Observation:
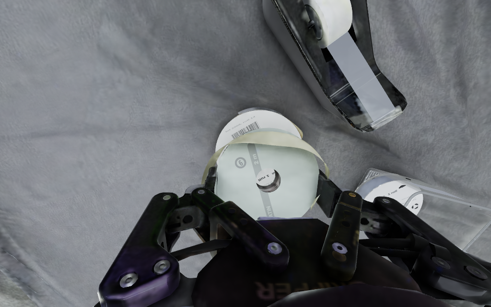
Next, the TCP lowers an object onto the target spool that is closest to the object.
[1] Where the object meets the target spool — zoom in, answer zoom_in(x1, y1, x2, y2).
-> zoom_in(160, 60, 370, 270)
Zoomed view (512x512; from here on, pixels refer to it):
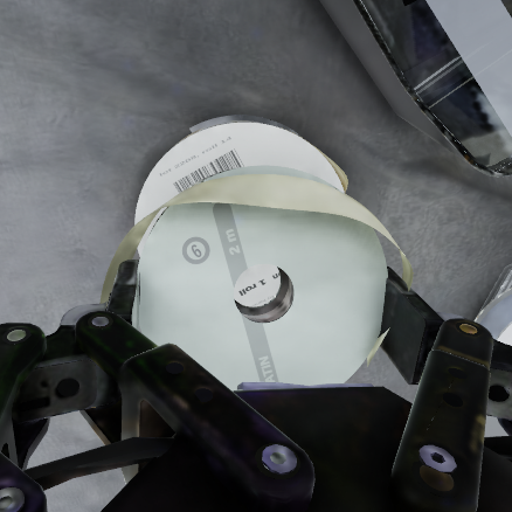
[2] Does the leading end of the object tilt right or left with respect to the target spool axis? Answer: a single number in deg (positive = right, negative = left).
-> -6
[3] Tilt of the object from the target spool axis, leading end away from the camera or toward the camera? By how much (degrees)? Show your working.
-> Leading end at [253, 280]
30 mm back along its center line: [269, 301]
If it were straight, that would be at [266, 326]
The difference has a component of 20.9 px toward the camera
At about 2.8 px/mm, that's 20.9 / 2.8 = 7.5 mm
Its back end leans asin(7.5 / 30) = 14° that way, so its leading end points away from the camera
Answer: Away, 14°
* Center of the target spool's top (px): [242, 232]
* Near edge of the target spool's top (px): [212, 126]
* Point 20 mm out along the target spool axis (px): [247, 250]
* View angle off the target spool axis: 23°
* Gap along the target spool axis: 45.9 mm
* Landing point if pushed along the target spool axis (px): [240, 233]
